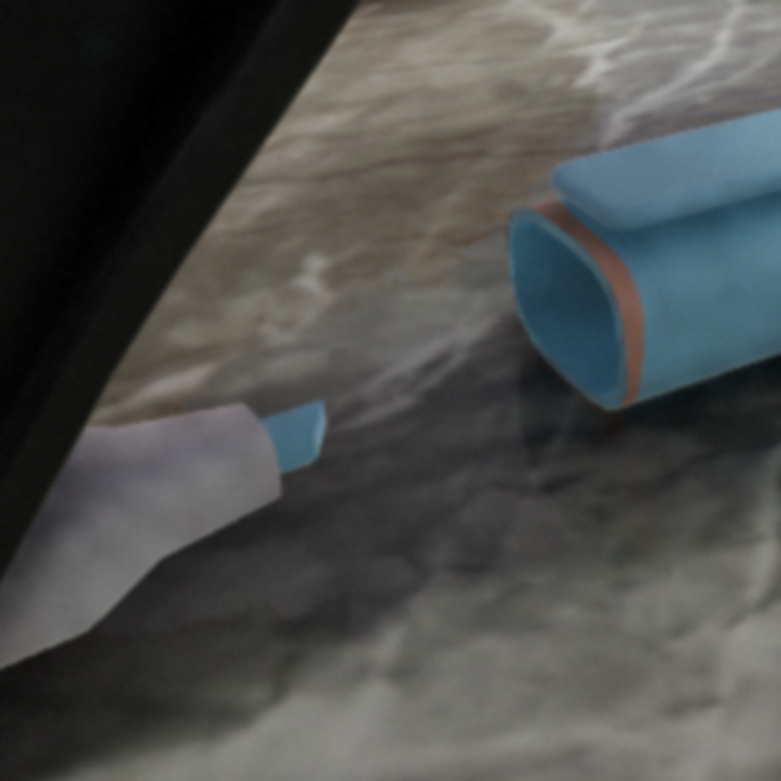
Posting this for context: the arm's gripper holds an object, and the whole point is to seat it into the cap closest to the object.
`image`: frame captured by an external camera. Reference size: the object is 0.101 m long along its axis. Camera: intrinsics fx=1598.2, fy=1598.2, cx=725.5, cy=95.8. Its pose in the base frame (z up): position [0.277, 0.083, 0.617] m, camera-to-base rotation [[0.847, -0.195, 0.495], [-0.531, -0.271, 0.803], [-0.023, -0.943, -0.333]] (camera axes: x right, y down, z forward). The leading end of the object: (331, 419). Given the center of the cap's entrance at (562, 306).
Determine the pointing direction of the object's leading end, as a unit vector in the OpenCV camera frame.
[0.81, -0.21, 0.54]
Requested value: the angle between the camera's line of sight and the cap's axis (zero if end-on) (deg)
68
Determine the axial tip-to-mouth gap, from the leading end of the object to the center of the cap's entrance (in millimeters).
24.1
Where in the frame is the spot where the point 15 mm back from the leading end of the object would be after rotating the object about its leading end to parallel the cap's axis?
(129, 481)
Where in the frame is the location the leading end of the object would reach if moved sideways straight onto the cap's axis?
(296, 384)
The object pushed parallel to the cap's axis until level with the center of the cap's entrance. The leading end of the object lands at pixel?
(609, 333)
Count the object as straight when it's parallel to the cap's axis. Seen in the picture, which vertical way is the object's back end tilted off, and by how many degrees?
Down, 2°
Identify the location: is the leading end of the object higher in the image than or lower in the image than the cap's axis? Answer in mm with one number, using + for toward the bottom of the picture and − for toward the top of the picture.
3.4
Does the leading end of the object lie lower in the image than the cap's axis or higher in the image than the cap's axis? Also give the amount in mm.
3.4 mm lower
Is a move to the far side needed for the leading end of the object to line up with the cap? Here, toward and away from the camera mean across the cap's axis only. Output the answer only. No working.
yes
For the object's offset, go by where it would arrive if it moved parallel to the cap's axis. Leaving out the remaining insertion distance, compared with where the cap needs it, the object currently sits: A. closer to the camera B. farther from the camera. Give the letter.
A
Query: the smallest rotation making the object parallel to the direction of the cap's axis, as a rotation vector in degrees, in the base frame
[0, 0, -4]
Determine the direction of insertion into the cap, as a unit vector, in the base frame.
[1.00, 0.00, 0.00]
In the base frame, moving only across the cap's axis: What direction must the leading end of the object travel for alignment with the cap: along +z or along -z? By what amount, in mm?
1.2 mm -z
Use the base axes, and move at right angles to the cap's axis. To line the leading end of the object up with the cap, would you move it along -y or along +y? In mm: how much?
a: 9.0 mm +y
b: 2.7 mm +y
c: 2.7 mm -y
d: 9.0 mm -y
a
